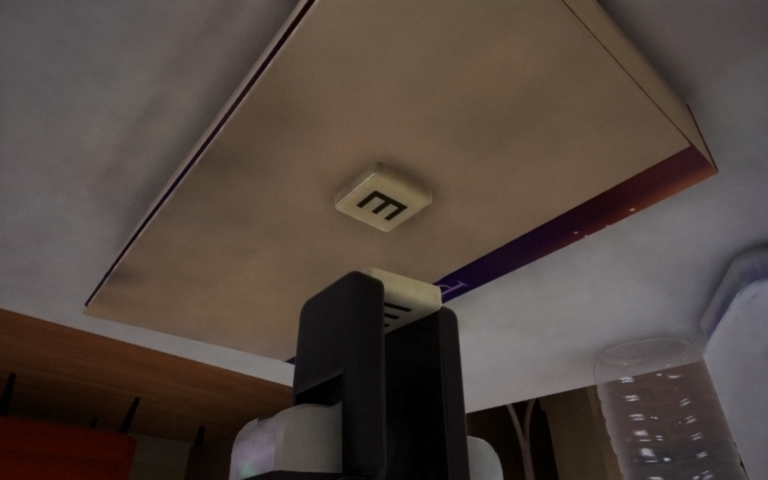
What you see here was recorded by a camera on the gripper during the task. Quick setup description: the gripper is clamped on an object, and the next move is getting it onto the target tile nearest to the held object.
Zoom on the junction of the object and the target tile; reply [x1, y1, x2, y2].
[230, 90, 470, 330]
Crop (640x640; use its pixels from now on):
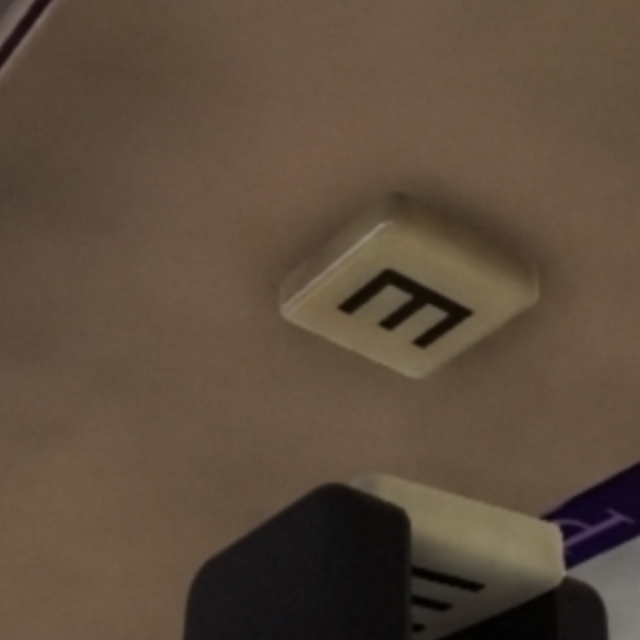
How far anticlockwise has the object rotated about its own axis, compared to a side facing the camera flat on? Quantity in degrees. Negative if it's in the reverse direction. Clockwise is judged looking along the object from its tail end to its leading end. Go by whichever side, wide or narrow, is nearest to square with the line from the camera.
-30
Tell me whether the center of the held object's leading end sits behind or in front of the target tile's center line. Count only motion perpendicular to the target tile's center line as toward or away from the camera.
in front
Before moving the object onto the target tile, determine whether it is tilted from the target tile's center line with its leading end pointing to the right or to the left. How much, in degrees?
right, 1°
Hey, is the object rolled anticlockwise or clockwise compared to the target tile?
anticlockwise
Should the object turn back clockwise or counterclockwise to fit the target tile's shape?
clockwise
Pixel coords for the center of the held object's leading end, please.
[410, 545]
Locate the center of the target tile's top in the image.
[408, 309]
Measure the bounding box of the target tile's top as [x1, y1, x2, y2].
[271, 217, 548, 386]
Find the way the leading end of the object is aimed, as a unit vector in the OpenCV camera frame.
[0.00, -0.84, 0.55]
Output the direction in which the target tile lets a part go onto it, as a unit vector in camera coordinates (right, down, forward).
[-0.01, -0.84, 0.55]
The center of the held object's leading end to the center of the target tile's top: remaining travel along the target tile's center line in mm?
27.7 mm
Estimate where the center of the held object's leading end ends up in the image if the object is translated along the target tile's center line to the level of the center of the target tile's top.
[406, 287]
